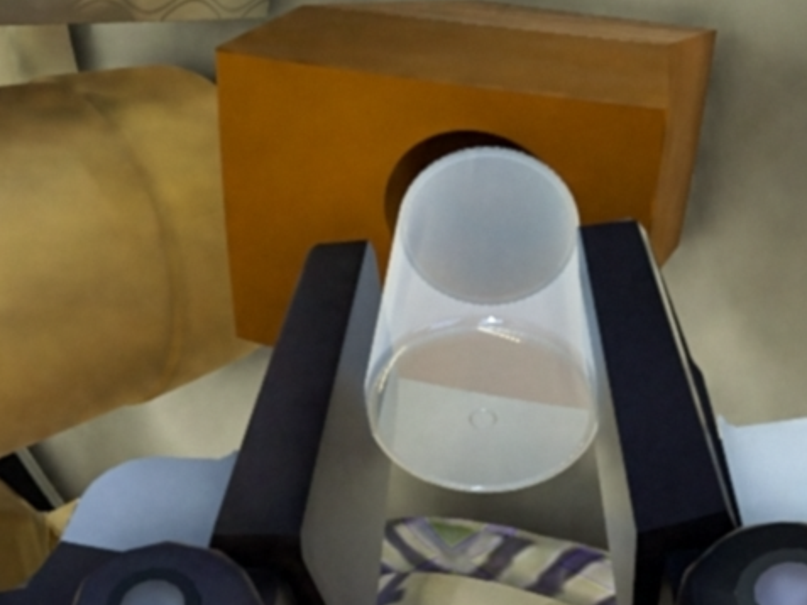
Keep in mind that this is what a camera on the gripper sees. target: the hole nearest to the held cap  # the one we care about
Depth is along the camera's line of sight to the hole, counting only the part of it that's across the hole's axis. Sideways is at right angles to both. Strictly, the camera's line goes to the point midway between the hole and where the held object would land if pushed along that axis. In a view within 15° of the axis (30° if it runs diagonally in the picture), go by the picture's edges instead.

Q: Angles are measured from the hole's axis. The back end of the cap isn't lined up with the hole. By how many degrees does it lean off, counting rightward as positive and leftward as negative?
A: +10°

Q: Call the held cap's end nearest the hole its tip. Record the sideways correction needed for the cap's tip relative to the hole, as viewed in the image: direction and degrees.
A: Right, 10°

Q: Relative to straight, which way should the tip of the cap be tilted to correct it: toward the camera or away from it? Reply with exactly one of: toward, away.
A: toward

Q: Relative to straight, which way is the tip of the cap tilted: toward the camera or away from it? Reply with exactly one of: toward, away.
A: away

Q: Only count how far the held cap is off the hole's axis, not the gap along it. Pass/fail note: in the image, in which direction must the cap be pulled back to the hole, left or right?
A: Left

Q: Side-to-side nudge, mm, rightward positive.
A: -2.4 mm

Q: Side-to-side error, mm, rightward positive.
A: 2.4 mm
